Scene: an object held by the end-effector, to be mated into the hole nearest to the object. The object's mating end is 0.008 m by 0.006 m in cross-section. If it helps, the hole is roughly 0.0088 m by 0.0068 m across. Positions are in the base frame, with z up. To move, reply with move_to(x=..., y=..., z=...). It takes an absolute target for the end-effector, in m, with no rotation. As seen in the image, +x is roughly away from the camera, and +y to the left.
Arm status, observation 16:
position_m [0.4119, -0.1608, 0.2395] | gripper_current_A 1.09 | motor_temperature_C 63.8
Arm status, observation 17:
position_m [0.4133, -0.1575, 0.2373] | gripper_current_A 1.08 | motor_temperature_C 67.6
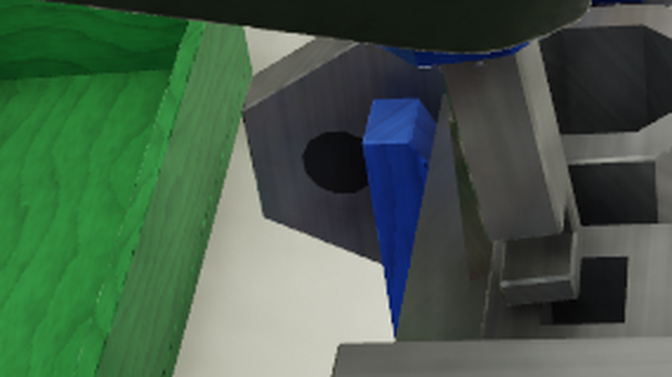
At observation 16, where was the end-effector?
[0.4119, -0.1608, 0.2395]
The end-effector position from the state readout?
[0.4133, -0.1575, 0.2373]
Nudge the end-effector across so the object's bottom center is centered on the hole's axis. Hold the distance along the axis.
move_to(x=0.4124, y=-0.1607, z=0.2373)
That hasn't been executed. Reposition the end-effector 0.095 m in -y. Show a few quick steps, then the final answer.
Now at [0.4133, -0.1575, 0.2373]
Move by [0.0000, -0.0950, 0.0000]
x: 0.4133 + 0.0000 = 0.4133
y: -0.1575 - 0.0950 = -0.2525
z: 0.2373 + 0.0000 = 0.2373
Answer: move_to(x=0.4133, y=-0.2525, z=0.2373)
